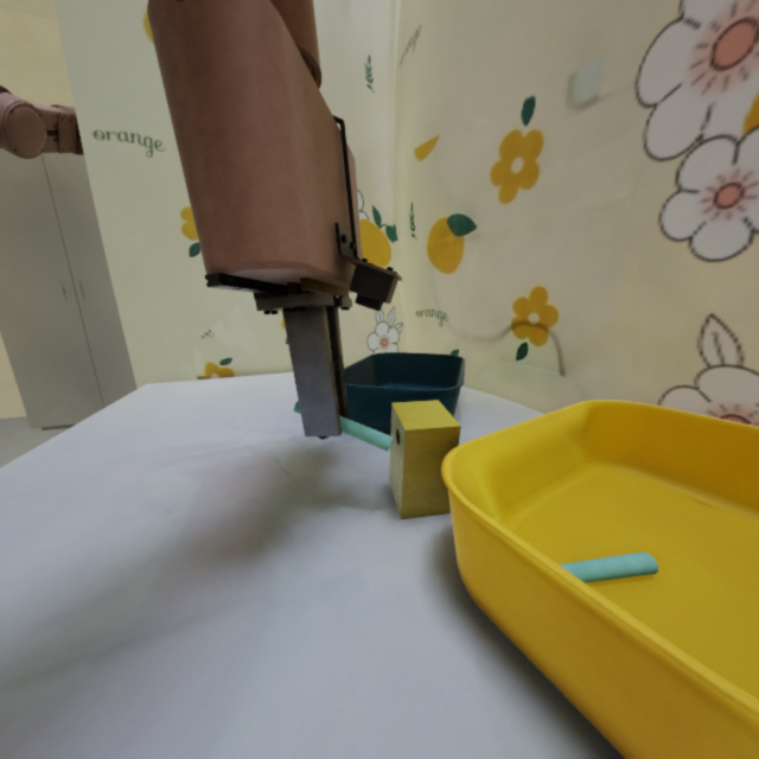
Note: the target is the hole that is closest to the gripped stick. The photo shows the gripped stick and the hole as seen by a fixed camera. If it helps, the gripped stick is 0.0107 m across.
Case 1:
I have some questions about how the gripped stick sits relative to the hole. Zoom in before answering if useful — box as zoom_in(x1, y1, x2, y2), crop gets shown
zoom_in(330, 380, 450, 500)
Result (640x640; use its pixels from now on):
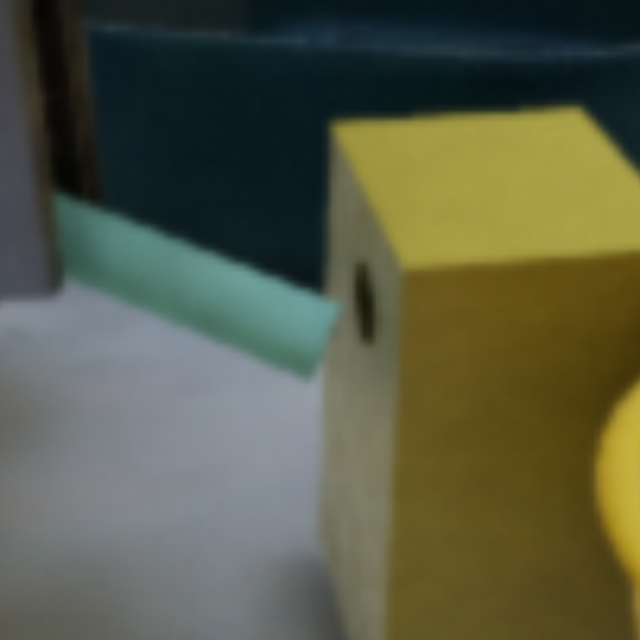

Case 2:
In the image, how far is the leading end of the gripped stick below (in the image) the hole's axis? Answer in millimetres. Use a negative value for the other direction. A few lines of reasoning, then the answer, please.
Leading end at (326, 343), hole at (364, 303)
Gap along the axis ≈ 5.8 mm
Pushed straight in, it lands at (370, 339)
Its miss has a component of 37.0 px toward the bottom of the picture
Scale that way ≈ 7.67 px/mm
Offset = 37.0 / 7.67 = 4.8 mm
Final answer: 4.8

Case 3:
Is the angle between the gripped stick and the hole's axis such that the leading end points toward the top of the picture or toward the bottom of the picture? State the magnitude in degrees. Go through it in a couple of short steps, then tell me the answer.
Leading end at (326, 343)
30 mm back along its center line: (116, 257)
If it were straight, that would be at (96, 362)
The difference has a component of 104.4 px toward the top of the picture
At about 7.76 px/mm, that's 104.4 / 7.76 = 13.5 mm
Its back end leans asin(13.5 / 30) = 27° that way, so its leading end points toward the bottom of the picture
Final answer: Down, 27°

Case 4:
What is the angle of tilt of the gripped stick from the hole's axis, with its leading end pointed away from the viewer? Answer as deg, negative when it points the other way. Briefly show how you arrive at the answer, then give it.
If it were straight, the gripped stick would be seen about 79° from end-on
It's seen about 89° from end-on
Its back end leans 89 - 79 = 10° away from the viewer, so its leading end points toward the viewer
Final answer: -10

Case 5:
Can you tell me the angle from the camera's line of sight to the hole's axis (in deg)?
78°

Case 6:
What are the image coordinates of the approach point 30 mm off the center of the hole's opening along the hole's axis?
(138, 321)
